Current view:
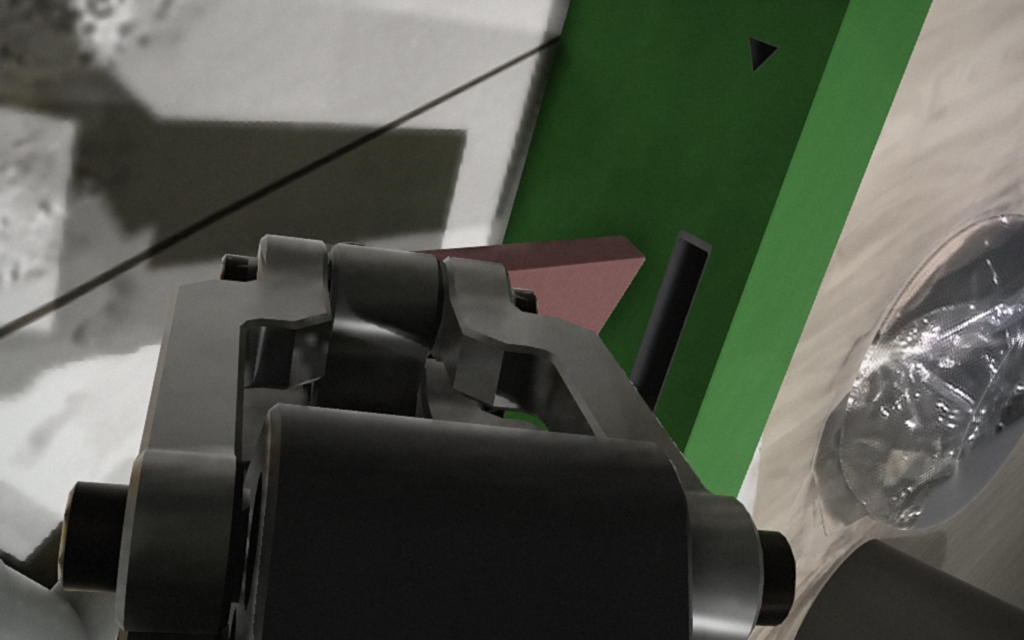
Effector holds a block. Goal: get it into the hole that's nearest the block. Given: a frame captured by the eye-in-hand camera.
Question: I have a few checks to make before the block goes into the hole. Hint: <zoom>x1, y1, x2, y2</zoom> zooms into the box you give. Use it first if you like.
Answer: <zoom>530, 120, 880, 470</zoom>
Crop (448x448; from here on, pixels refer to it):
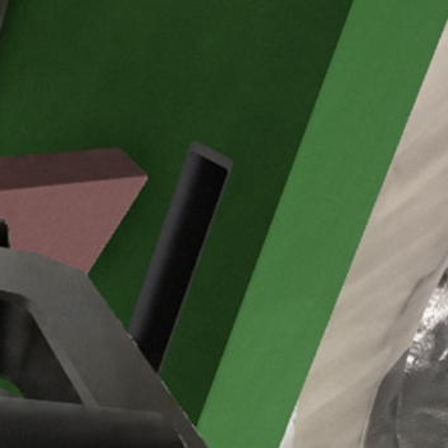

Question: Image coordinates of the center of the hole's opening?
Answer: (171, 269)

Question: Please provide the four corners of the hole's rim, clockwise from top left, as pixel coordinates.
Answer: (190, 149), (229, 169), (153, 383), (118, 361)

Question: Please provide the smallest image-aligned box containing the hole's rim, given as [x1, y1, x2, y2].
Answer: [118, 149, 229, 383]

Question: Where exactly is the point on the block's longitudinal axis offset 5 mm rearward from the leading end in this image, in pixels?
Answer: (59, 254)

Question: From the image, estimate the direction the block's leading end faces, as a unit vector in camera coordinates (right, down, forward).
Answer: [0.66, -0.12, 0.74]

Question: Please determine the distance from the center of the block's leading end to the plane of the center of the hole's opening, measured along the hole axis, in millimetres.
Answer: 16

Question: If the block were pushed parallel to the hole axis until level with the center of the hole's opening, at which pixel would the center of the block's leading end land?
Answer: (140, 239)

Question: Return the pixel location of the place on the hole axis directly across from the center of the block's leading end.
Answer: (112, 282)

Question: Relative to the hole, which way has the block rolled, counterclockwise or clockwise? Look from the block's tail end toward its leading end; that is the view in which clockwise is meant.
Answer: Clockwise

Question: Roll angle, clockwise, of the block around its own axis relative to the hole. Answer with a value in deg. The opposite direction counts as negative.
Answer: +15

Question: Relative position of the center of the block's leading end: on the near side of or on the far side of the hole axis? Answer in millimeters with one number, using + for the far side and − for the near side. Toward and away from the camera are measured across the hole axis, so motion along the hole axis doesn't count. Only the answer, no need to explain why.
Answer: +5

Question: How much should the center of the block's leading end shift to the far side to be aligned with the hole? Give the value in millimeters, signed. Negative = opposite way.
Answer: -5

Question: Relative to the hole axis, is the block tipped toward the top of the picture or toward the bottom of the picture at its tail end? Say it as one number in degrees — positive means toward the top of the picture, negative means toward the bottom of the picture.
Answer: 0

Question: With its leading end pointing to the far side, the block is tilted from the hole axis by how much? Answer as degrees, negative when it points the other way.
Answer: 0
